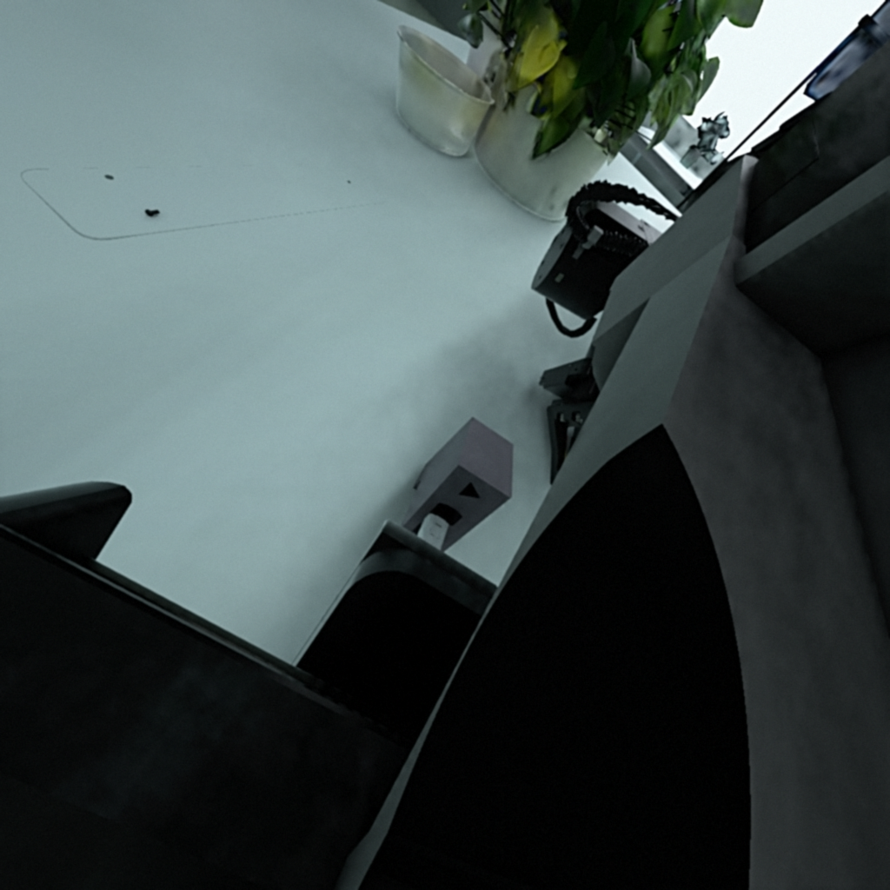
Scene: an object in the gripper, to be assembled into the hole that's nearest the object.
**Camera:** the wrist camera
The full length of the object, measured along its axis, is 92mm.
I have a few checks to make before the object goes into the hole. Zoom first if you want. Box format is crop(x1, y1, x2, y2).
crop(390, 480, 490, 580)
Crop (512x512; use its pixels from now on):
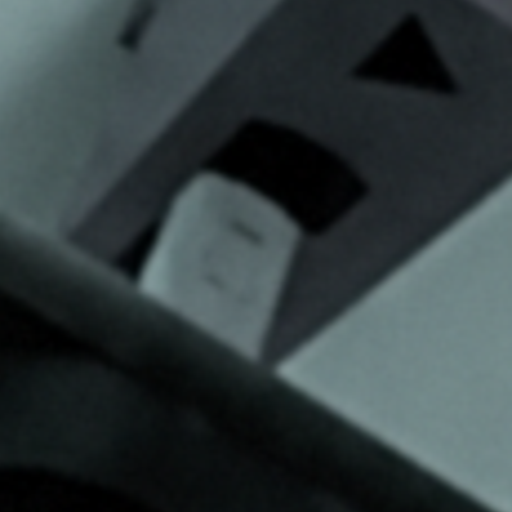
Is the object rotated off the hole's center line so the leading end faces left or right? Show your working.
Leading end at x=239, y=214
10 mm back along its center line: x=204, y=305
If it were straight, that would be at x=211, y=303
The difference has a component of 6.6 px left
At about 11.44 px/mm, that's 6.6 / 11.44 = 0.6 mm
Its tail end leans asin(0.6 / 10) = 3° that way, so its leading end points right
So: Right
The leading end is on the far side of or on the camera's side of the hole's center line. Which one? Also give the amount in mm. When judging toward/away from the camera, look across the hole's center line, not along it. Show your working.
Leading end at x=239, y=214, hole at x=288, y=176
Gap along the axis ≈ 3.6 mm
Pushed straight in, it lands at x=248, y=185
Its miss has a component of 20.1 px away from the camera
Scale that way ≈ 6.95 px/mm
Offset = 20.1 / 6.95 = 2.9 mm
So: 2.9 mm to the far side
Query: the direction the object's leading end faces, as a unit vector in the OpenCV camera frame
[0.29, -0.58, 0.76]
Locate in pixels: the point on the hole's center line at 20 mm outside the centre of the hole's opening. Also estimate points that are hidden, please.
x=235, y=361
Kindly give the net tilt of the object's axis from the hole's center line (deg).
5
